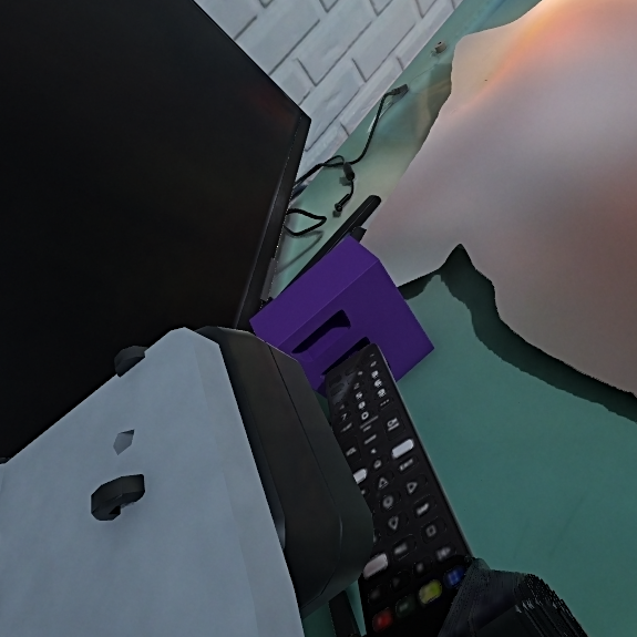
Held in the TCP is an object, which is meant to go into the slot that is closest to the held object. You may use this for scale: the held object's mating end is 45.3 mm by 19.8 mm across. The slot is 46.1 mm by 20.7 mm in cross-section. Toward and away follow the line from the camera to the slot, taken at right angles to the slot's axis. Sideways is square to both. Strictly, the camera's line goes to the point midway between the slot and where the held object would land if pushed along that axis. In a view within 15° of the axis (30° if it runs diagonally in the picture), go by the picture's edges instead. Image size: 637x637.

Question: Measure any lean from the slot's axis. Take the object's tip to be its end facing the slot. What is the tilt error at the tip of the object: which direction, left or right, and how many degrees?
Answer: Right, 11°
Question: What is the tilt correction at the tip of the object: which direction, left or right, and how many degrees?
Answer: Left, 11°
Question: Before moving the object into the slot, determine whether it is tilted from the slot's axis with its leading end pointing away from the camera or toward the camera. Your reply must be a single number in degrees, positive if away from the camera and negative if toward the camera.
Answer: 15
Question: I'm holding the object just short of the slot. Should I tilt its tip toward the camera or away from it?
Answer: Toward the camera.
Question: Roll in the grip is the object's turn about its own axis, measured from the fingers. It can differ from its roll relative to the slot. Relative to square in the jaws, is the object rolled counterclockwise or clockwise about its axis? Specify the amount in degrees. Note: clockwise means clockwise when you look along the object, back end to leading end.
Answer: Clockwise, 1°
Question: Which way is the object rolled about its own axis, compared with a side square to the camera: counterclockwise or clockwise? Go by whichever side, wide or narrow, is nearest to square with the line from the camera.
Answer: Counterclockwise
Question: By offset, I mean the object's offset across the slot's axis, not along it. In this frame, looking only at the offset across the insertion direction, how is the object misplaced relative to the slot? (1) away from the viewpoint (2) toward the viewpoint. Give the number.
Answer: 2
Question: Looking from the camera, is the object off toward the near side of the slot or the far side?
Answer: Near side
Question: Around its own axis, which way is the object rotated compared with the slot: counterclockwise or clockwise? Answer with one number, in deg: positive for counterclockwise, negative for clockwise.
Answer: 0
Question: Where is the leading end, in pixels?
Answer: (355, 365)
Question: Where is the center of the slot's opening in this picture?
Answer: (348, 361)
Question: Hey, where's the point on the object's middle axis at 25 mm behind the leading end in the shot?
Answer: (362, 387)
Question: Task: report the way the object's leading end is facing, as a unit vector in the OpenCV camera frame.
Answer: [-0.22, -0.45, 0.86]
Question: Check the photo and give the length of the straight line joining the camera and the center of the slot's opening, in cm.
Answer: 26.8 cm
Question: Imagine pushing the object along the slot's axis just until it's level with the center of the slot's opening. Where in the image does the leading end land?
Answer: (345, 352)
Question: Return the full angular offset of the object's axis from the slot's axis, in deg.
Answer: 19°
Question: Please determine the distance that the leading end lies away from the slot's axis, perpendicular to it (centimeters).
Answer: 1.08 cm
